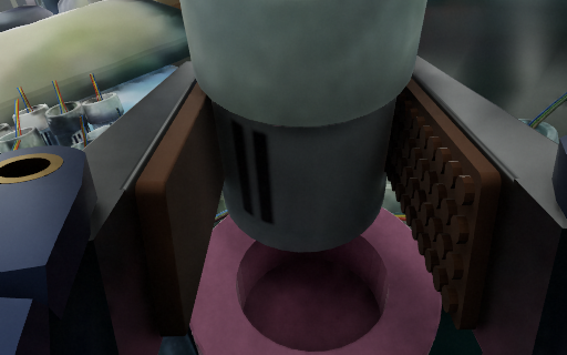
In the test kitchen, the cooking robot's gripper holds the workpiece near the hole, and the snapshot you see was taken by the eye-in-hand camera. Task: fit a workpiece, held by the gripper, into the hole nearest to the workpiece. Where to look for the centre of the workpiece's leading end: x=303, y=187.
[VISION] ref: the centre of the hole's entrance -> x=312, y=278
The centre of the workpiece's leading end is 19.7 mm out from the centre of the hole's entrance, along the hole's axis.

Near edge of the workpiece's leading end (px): x=302, y=254
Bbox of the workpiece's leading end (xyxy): [224, 133, 383, 254]
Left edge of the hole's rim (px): x=236, y=277
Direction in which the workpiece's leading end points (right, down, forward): [0.03, 0.68, 0.73]
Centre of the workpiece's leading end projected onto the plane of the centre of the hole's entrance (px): x=303, y=243
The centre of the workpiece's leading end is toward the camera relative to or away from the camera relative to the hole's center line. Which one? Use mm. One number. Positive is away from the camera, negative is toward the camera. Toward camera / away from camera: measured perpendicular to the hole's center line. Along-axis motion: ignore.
9.8
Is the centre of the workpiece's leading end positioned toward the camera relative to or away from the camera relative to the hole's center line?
Away
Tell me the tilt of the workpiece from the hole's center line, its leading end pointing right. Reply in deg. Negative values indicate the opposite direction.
0
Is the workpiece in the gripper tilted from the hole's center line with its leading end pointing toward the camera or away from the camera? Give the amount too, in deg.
2° away
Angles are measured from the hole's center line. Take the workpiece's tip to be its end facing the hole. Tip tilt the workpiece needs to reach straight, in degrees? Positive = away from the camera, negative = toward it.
-2°
